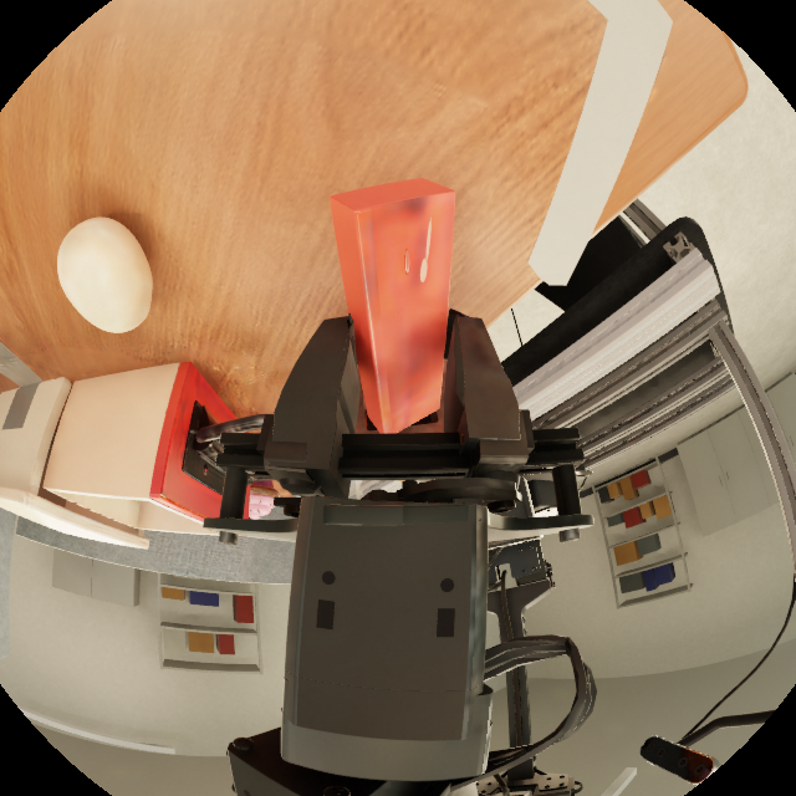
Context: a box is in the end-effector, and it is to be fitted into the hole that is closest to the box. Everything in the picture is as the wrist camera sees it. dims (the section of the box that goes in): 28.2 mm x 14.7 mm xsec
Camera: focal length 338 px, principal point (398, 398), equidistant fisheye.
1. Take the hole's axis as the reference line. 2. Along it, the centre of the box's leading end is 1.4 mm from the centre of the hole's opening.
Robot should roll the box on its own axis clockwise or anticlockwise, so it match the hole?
clockwise

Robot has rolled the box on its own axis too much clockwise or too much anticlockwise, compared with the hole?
anticlockwise

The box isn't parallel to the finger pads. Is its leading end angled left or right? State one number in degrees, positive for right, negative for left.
-2

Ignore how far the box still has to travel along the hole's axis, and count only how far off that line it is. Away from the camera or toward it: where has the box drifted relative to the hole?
Toward it

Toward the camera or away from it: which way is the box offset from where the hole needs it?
Toward

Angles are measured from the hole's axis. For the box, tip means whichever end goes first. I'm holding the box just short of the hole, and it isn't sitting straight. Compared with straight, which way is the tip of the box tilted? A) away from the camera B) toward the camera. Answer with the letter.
B

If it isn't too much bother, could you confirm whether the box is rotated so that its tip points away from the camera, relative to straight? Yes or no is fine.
No

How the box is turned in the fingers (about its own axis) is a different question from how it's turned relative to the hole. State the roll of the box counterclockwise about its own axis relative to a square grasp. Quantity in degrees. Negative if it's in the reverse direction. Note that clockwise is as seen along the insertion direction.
32

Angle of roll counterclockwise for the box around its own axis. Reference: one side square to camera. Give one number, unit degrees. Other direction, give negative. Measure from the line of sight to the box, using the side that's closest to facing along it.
34

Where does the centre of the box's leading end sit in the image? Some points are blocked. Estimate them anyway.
(403, 412)

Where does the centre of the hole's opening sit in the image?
(400, 408)

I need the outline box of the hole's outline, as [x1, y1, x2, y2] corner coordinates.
[362, 387, 439, 431]

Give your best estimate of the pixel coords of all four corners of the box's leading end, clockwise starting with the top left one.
(367, 415), (420, 387), (440, 410), (384, 440)

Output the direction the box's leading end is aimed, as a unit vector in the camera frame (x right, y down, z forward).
[0.01, 0.61, 0.80]

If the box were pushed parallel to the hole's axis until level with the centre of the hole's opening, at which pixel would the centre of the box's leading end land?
(403, 414)
